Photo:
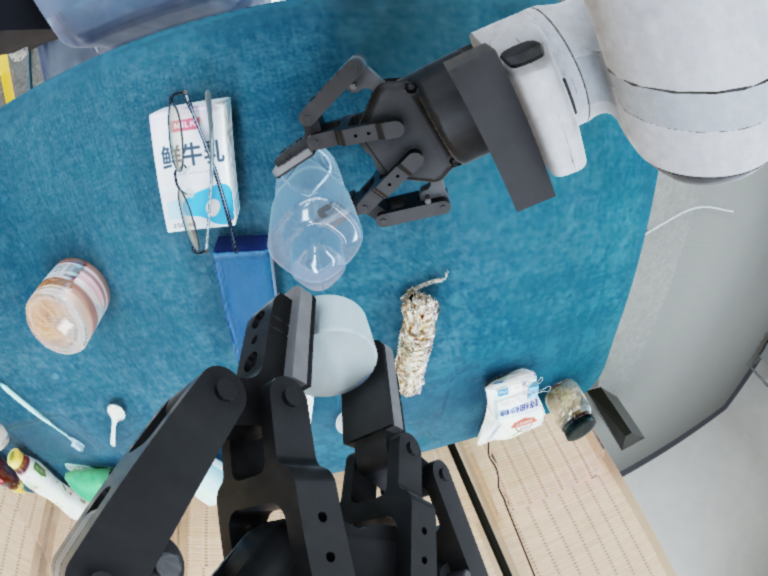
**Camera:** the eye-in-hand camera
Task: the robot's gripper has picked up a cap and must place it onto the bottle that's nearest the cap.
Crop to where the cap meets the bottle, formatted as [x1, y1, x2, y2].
[230, 160, 470, 400]
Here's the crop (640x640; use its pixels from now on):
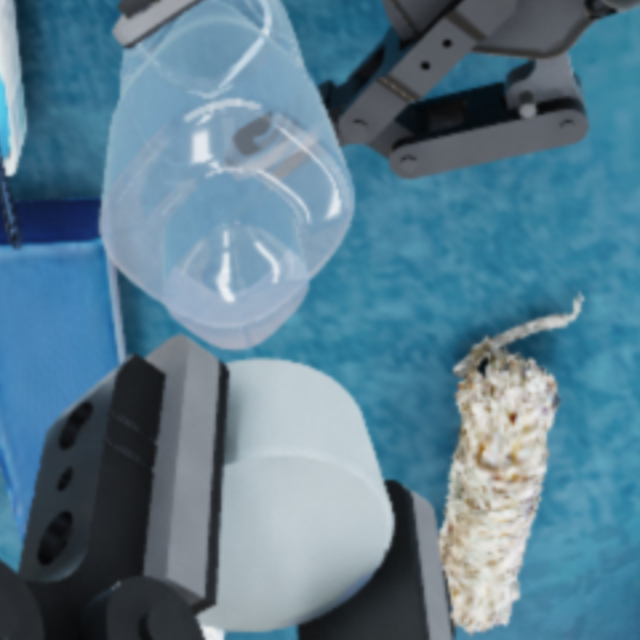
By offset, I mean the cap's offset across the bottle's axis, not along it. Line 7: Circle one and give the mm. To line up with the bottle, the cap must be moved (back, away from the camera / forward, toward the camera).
Back, away from the camera, 7.5 mm
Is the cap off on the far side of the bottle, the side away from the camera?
No
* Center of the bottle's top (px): (236, 289)
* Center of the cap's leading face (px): (250, 458)
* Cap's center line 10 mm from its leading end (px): (258, 506)
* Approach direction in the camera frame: [-0.22, -0.56, 0.80]
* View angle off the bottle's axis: 31°
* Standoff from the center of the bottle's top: 58.0 mm
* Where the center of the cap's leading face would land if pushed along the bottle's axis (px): (221, 257)
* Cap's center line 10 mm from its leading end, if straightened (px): (257, 506)
